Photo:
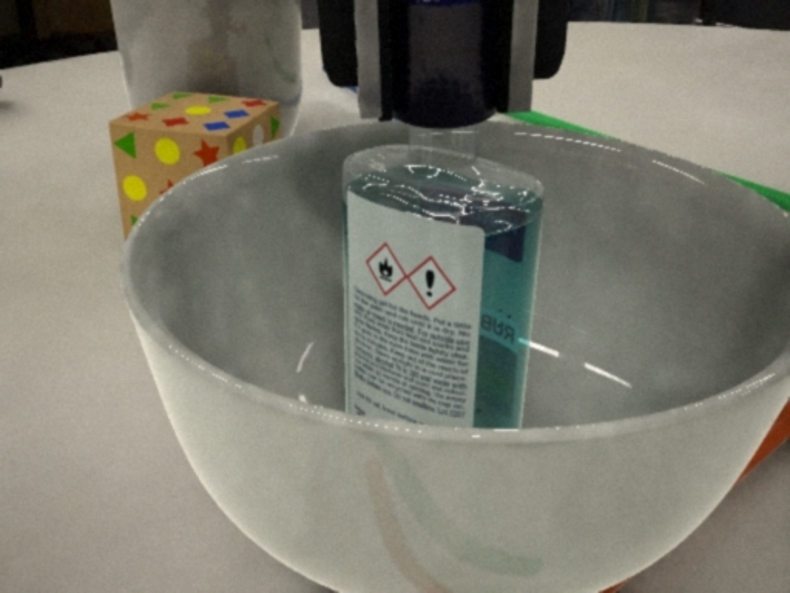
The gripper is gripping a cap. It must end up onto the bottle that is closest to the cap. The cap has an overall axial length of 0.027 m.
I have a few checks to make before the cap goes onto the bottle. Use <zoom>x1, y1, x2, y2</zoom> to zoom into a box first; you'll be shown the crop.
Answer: <zoom>310, 0, 570, 260</zoom>
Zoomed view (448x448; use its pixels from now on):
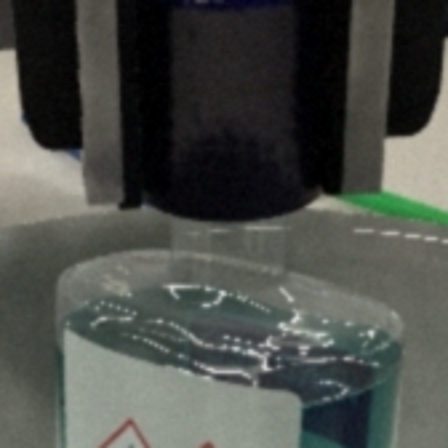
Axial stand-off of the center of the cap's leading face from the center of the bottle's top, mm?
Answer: 11.9 mm
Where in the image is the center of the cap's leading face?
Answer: [231, 185]
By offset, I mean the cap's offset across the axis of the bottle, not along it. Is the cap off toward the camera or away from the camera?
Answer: toward the camera
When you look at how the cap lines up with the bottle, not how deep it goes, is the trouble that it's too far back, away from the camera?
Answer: No
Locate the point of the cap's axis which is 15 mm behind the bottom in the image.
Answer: [230, 67]
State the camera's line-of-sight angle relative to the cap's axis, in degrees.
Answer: 67.7
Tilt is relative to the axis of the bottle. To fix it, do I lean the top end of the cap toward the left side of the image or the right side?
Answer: Right side
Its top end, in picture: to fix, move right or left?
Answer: right
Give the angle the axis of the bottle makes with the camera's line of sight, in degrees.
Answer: 70.6
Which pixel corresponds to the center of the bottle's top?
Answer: [226, 270]
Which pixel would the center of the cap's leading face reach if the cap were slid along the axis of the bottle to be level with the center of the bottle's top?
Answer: [228, 275]
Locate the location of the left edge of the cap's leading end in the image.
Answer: [137, 187]
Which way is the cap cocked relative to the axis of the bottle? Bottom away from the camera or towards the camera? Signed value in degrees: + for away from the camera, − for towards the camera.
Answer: 6.1
